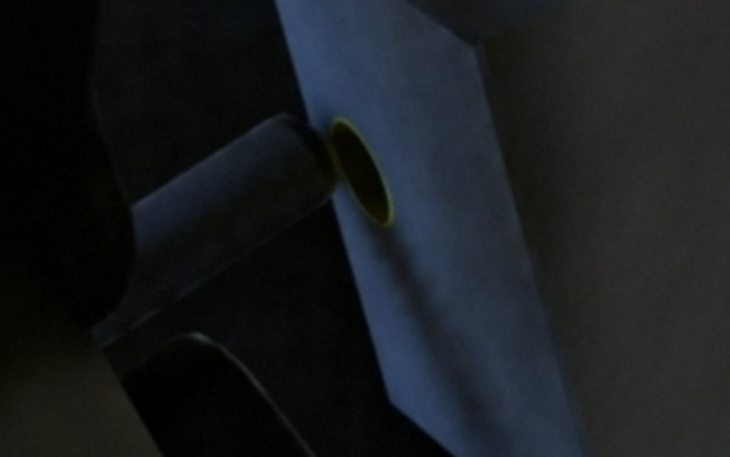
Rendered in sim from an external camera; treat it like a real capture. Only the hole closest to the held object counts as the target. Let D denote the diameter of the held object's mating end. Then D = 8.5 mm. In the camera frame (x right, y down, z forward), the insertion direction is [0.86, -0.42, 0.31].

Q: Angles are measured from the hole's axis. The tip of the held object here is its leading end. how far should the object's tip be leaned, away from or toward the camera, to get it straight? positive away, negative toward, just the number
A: -10.4°
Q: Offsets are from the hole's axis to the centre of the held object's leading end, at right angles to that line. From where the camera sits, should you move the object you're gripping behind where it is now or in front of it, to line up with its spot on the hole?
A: In front
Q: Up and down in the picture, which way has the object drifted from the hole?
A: Up
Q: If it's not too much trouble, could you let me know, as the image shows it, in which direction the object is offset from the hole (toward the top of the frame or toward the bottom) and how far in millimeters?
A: Toward the top of the frame, 3.5 mm
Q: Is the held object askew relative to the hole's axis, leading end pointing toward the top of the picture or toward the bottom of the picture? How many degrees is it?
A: up, 6.5°
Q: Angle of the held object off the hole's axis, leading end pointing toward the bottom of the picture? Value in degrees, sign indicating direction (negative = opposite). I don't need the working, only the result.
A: -6.5
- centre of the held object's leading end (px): x=324, y=143
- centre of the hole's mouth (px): x=361, y=172
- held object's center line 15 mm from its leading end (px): x=189, y=230
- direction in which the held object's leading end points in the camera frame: [0.74, -0.49, 0.47]
